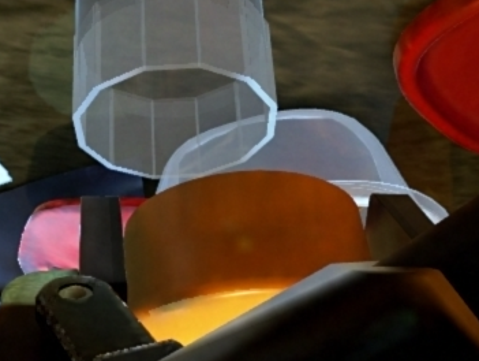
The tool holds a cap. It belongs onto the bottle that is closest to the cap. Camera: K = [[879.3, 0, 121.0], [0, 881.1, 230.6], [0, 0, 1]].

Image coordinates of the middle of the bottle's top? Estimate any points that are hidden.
(175, 125)

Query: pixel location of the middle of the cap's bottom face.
(240, 229)

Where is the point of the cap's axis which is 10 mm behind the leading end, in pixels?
(245, 277)

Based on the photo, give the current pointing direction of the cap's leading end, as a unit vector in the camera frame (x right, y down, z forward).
[-0.03, -0.89, 0.45]

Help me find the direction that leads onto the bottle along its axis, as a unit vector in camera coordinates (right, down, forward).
[-0.01, -0.89, 0.46]

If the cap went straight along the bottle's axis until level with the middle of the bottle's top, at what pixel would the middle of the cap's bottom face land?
(233, 137)

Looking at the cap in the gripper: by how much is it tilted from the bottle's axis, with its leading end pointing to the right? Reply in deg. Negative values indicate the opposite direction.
-1

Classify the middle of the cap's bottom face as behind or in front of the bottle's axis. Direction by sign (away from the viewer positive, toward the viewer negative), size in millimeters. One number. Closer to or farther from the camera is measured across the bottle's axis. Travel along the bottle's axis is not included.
+5.8

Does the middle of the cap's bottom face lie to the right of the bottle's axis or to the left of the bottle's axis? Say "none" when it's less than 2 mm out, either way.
right

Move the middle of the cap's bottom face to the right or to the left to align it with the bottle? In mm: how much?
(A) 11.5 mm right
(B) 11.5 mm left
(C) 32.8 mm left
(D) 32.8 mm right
B

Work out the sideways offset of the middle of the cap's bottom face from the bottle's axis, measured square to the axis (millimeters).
12.9
